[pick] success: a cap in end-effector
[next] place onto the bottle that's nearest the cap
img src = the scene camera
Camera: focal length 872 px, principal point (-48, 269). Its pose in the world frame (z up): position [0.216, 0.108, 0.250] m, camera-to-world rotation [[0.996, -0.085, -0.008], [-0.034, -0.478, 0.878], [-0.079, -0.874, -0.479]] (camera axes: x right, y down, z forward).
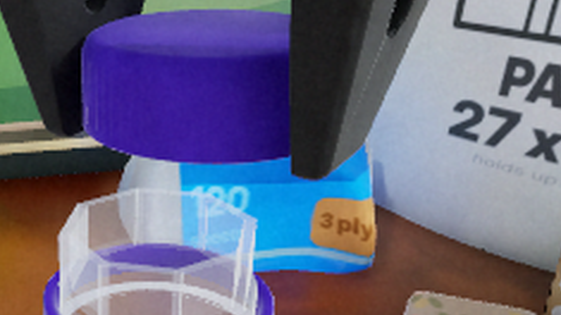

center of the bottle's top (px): (157, 226)
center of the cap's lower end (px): (203, 124)
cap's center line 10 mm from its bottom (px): (209, 42)
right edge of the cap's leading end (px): (332, 126)
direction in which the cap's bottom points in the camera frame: [0.06, 0.89, 0.44]
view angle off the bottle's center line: 64°
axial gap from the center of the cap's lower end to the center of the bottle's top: 11.1 mm
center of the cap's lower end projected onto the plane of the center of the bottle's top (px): (198, 205)
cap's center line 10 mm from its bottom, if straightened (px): (208, 43)
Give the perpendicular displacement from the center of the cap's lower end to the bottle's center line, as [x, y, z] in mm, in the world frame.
[-6.5, -4.9, 0.0]
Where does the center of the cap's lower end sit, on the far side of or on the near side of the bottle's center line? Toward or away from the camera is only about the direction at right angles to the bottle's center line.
far side
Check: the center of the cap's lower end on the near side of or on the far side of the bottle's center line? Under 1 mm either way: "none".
far side
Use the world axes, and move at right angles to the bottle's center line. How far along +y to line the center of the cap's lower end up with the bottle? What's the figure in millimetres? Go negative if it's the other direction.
-4.9
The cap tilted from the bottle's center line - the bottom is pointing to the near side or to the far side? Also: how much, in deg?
near side, 3°
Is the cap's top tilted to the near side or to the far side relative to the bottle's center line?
far side
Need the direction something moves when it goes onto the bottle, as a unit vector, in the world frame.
[0.00, 0.00, -1.00]
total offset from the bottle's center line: 8.2 mm
